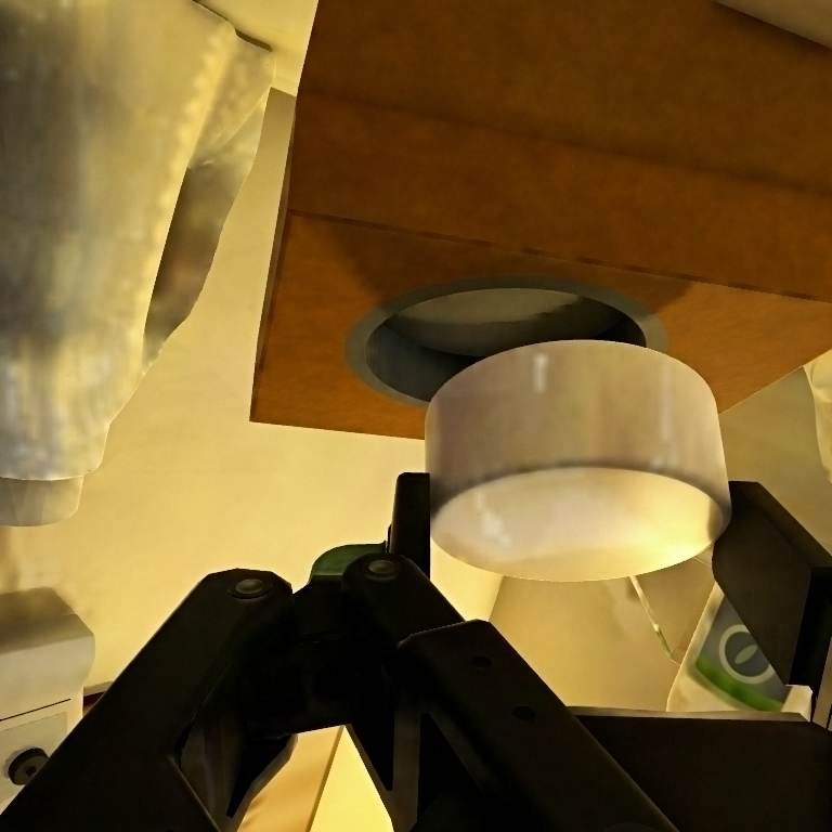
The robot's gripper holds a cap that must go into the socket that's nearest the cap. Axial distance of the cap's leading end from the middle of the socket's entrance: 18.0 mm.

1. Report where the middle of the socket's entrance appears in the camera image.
[503, 358]
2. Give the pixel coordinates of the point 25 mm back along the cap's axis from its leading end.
[573, 525]
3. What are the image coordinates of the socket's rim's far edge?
[508, 409]
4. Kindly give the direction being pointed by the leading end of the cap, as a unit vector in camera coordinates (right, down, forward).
[0.03, -0.86, 0.51]
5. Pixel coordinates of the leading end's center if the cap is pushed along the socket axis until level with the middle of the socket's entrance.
[562, 345]
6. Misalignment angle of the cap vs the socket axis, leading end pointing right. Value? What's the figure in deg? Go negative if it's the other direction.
-1
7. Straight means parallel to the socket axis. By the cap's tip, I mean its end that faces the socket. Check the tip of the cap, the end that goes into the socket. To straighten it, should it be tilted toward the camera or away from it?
Toward the camera
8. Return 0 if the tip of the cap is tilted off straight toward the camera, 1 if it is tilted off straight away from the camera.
1
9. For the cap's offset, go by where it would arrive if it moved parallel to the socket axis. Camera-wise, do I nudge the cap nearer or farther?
farther
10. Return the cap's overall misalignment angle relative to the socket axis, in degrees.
10°
